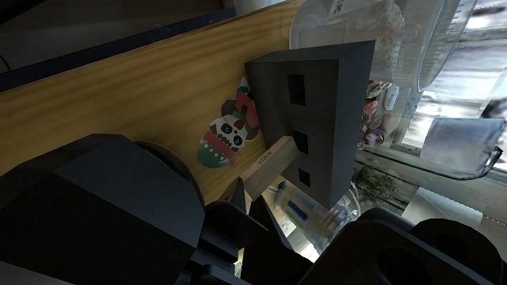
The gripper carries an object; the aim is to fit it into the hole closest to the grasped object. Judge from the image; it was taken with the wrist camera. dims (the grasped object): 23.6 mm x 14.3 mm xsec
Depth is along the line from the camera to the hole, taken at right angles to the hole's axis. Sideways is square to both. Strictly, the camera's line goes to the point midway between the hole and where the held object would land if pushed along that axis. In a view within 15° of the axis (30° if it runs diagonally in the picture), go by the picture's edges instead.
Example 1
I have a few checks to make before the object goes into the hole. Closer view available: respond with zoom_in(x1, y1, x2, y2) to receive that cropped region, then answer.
zoom_in(230, 100, 330, 200)
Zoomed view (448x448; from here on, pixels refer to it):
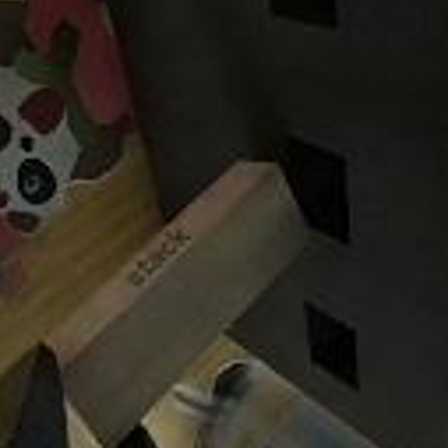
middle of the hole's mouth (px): (317, 190)
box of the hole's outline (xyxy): [284, 133, 350, 246]
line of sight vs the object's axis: 57°
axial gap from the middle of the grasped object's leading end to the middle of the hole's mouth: 6.9 mm
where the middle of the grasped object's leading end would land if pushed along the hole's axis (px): (293, 185)
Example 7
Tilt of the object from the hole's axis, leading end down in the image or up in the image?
up
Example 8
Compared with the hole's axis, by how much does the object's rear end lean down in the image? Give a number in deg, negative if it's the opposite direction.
7
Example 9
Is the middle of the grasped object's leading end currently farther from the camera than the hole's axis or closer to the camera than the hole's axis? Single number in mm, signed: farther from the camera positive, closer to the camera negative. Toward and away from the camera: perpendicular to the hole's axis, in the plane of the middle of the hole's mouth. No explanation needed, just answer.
6.8
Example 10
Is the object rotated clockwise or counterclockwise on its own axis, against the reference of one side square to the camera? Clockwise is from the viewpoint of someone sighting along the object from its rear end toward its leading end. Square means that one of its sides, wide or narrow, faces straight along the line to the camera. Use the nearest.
clockwise
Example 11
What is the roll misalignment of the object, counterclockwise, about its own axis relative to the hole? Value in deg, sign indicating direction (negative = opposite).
17
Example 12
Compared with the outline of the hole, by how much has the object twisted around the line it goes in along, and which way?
Anticlockwise, 17°.
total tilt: 7°
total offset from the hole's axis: 8.3 mm
